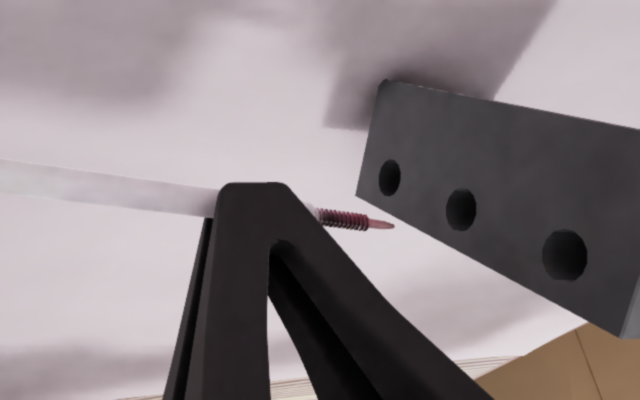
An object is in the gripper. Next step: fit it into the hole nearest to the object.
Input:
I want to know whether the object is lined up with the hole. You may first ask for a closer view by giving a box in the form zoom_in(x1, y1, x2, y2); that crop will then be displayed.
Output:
zoom_in(280, 70, 550, 340)
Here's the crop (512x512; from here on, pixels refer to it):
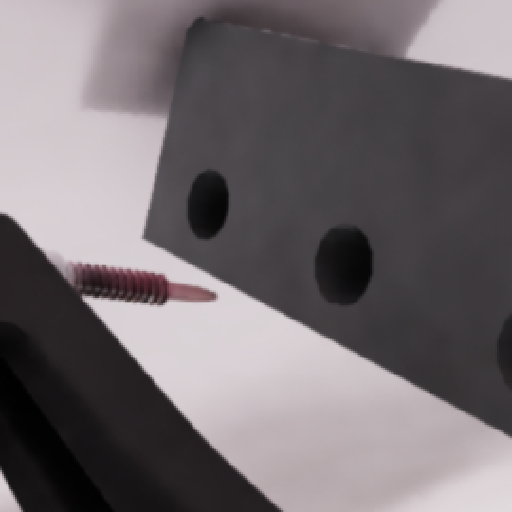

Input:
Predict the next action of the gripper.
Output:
Swing the object's rear end 3° toward the bottom of the picture, pivoting on its leading end. Move the object 5.0 mm toward the top of the picture and 5.1 mm toward the viewer. Then push it straight in.
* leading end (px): (217, 297)
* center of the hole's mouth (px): (342, 265)
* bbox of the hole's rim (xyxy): [314, 224, 372, 307]
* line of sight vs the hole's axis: 48°
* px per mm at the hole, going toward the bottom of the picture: 7.9
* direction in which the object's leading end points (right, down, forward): [0.87, 0.13, 0.47]
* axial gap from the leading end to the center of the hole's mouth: 15.3 mm
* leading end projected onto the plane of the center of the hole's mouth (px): (312, 302)
